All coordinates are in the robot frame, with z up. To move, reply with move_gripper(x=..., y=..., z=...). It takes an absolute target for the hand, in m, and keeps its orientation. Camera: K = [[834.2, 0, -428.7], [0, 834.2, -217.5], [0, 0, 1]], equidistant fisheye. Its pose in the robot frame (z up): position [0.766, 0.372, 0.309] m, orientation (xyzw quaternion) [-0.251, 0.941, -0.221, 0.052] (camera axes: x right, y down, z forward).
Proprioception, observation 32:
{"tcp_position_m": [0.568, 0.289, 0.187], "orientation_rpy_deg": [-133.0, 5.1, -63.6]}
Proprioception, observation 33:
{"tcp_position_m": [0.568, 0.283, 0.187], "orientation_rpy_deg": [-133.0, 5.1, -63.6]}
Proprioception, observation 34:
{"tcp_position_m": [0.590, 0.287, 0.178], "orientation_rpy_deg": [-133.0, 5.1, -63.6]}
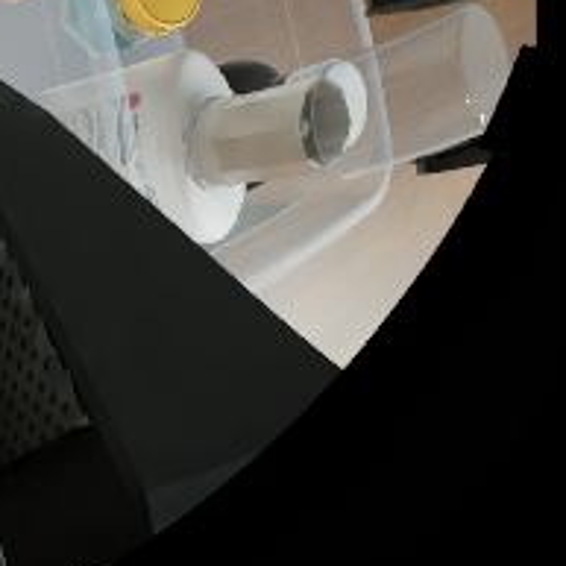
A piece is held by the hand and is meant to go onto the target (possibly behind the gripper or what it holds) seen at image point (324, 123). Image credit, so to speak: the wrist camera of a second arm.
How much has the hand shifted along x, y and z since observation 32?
[0.022, -0.002, -0.009]

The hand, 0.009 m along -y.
move_gripper(x=0.590, y=0.278, z=0.178)
